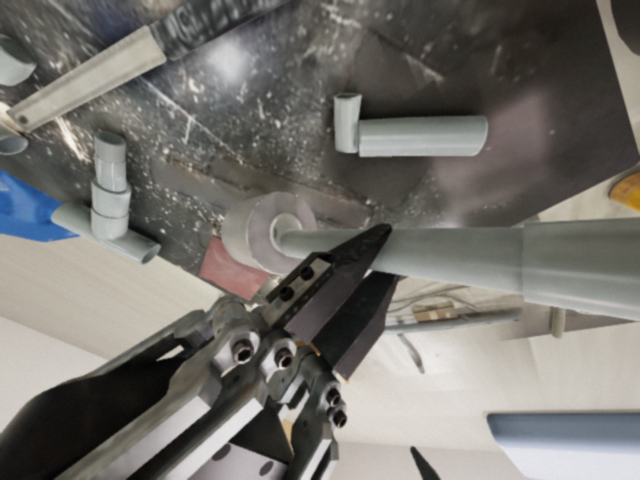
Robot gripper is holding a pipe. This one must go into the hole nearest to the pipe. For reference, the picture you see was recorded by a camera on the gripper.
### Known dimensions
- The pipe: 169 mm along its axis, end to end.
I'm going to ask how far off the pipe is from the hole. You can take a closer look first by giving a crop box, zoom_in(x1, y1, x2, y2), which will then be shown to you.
zoom_in(250, 200, 350, 300)
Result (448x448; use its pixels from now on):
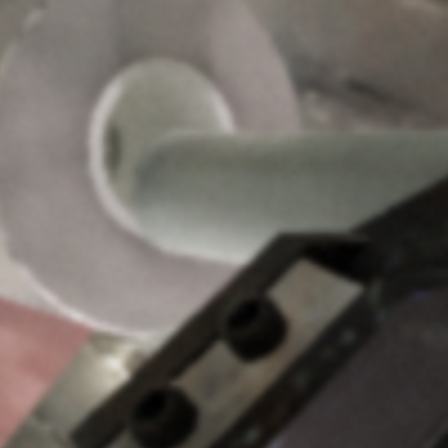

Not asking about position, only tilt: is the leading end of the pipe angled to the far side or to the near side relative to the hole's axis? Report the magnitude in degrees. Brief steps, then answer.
If it were straight, the pipe would be seen about 35° from end-on
It's seen about 34° from end-on
Its back end leans 35 - 34 = 1° to the near side, so its leading end points to the far side
=> Far side, 1°

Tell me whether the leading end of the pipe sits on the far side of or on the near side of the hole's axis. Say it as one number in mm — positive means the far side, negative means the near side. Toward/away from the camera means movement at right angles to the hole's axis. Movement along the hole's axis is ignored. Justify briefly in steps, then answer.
Leading end at (177, 192), hole at (166, 150)
Gap along the axis ≈ 2.2 mm
Pushed straight in, it lands at (170, 191)
Its miss has a component of 6.4 px to the far side
Scale that way ≈ 4.73 px/mm
Offset = 6.4 / 4.73 = 1.4 mm
=> 1.4

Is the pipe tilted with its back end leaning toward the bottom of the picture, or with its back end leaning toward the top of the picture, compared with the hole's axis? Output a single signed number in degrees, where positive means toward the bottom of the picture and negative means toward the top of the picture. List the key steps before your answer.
Leading end at (177, 192)
30 mm back along its center line: (289, 200)
If it were straight, that would be at (290, 202)
The difference has a component of 2.2 px toward the top of the picture
At about 6.6 px/mm, that's 2.2 / 6.6 = 0.3 mm
Its back end leans asin(0.3 / 30) = 1° that way, so its leading end points toward the bottom of the picture
=> -1
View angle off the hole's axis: 34°
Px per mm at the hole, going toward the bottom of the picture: 5.6
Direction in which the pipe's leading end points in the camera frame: [-0.68, -0.03, 0.74]
